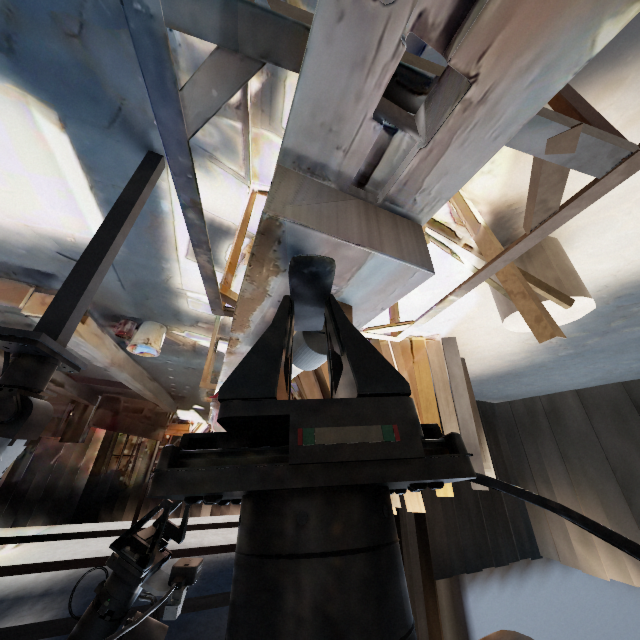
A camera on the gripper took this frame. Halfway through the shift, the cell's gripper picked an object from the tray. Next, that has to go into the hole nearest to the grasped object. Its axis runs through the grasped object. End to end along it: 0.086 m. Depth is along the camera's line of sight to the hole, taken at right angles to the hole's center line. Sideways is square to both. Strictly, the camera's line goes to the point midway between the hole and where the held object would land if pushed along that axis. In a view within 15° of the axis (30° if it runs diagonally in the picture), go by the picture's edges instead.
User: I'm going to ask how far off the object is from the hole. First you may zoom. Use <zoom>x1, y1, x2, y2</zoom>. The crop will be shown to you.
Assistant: <zoom>230, 190, 400, 360</zoom>
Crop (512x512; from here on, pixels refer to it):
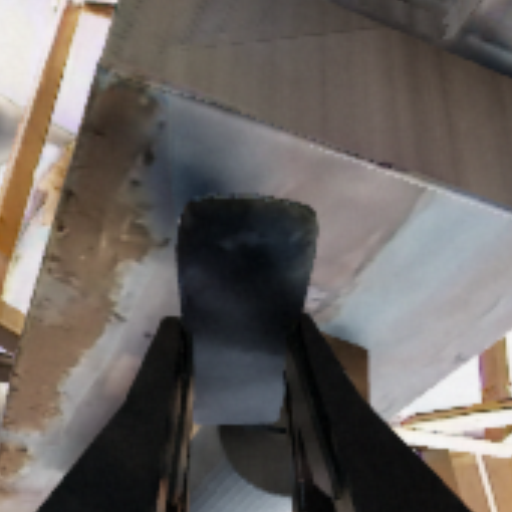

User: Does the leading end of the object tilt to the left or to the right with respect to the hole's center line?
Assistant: right

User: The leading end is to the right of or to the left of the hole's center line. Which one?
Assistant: left

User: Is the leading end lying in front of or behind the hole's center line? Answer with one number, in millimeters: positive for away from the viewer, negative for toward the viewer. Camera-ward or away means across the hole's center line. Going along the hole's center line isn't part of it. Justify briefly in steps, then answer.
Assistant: Leading end at (235,423), hole at (283,430)
Gap along the axis ≈ 3.9 mm
Pushed straight in, it lands at (230,428)
Its miss has a component of 33.8 px toward the viewer
Scale that way ≈ 3.16 px/mm
Offset = 33.8 / 3.16 = 10.7 mm
So: -10.7
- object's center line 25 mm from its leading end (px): (238,377)
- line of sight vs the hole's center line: 32 degrees
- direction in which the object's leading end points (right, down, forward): [-0.07, 0.46, 0.89]
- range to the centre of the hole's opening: 20.2 cm
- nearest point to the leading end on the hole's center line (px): (288,424)
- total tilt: 17 degrees
